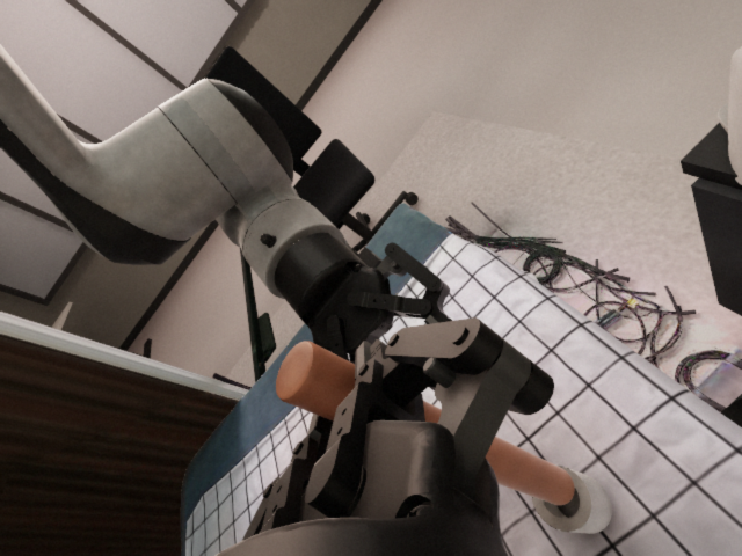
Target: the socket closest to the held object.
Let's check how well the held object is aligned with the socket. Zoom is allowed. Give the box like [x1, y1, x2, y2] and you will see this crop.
[490, 426, 620, 556]
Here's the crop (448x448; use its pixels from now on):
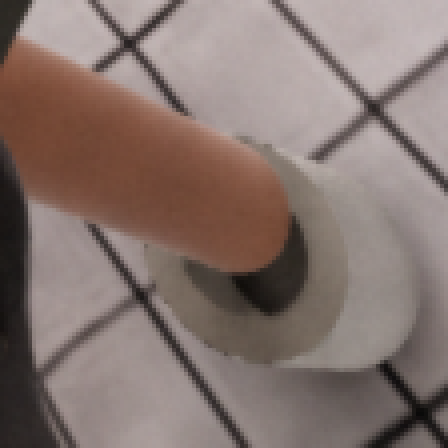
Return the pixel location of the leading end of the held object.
(231, 205)
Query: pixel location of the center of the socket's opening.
(238, 244)
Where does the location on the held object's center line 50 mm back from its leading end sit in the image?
(119, 156)
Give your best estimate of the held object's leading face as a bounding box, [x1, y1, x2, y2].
[172, 141, 293, 273]
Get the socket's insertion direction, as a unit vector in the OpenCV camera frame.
[0.66, 0.44, 0.61]
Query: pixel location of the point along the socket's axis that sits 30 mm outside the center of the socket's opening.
(186, 232)
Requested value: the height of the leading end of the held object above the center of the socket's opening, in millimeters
3 mm
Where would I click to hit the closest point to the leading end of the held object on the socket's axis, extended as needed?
(234, 243)
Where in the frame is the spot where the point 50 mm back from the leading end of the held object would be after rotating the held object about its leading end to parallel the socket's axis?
(139, 180)
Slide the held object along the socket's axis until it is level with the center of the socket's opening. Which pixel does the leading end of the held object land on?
(235, 207)
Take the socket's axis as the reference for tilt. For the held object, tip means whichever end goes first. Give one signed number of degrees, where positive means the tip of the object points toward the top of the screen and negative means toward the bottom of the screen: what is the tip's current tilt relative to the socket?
-4
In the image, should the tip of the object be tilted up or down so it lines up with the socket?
up
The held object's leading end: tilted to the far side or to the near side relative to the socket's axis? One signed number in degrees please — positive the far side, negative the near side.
-5
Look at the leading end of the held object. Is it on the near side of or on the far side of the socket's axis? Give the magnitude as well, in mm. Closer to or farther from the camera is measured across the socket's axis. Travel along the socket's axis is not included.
far side, 1 mm
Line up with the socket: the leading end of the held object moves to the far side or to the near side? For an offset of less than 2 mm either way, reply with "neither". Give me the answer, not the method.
neither
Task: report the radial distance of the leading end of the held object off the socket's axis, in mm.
7 mm
